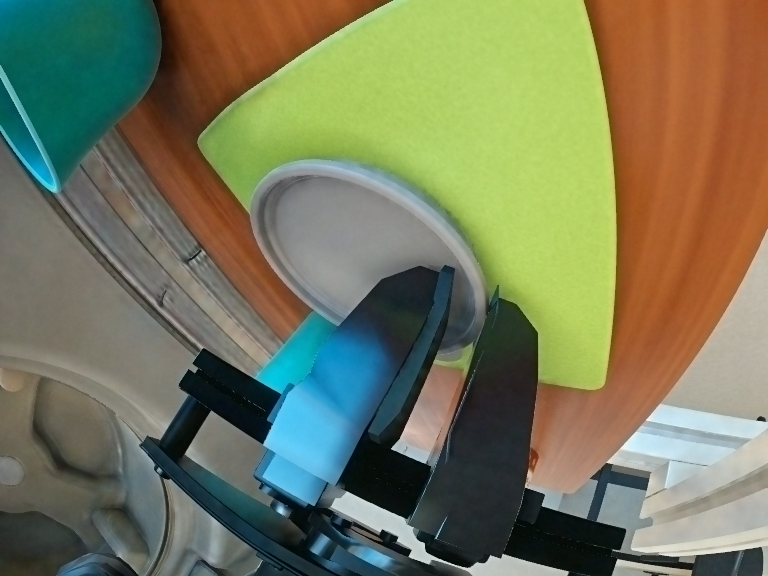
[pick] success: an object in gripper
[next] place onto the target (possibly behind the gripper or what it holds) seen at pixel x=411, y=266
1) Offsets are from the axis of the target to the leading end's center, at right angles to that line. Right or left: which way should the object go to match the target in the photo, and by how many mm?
Right, 10.0 mm
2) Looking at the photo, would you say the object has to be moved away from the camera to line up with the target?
No
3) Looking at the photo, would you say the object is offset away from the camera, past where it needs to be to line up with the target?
Yes
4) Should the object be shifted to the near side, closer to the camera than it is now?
Yes
